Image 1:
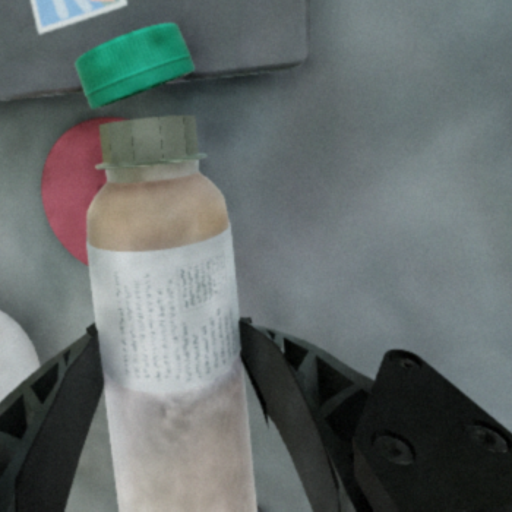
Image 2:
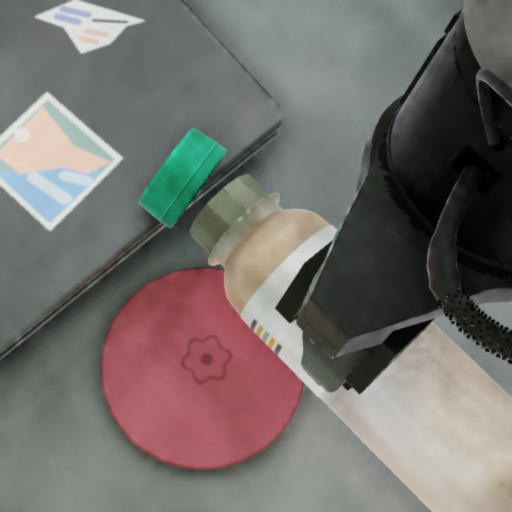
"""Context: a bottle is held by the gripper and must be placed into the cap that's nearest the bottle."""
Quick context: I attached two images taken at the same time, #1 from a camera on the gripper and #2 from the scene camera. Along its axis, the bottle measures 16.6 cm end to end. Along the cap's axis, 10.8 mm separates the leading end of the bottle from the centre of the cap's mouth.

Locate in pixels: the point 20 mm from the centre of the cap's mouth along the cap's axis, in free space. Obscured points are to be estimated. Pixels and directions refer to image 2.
(237, 218)

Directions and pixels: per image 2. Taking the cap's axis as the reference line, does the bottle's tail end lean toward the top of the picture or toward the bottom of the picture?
down

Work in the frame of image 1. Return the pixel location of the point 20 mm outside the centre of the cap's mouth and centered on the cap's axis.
(163, 140)

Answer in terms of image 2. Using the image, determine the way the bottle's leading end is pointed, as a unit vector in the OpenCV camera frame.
[-0.70, -0.69, 0.18]

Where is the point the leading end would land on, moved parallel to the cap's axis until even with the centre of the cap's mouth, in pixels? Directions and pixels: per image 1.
(136, 92)

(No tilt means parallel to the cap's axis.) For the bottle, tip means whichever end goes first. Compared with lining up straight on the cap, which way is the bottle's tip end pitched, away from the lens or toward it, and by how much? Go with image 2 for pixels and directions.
Away from the lens, 15°

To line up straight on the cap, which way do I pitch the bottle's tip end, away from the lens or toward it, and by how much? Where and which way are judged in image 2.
Toward the lens, 15°

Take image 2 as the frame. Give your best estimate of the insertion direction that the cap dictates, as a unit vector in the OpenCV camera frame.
[-0.81, -0.59, -0.07]

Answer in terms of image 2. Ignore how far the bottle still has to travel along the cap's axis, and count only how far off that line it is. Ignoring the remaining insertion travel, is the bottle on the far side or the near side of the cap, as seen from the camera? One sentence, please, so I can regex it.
It is on the near side.

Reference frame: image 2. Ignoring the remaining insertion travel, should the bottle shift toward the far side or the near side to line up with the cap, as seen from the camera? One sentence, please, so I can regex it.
It should shift toward the far side.

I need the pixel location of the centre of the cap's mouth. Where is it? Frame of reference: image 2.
(199, 189)

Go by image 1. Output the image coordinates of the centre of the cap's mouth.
(143, 90)

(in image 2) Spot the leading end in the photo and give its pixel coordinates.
(220, 205)

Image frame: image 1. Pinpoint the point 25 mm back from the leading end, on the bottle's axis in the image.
(155, 188)

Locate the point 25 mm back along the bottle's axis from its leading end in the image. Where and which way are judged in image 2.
(262, 246)

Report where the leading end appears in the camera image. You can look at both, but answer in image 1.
(147, 120)

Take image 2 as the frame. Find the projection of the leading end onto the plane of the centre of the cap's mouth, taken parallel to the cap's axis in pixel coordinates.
(199, 189)
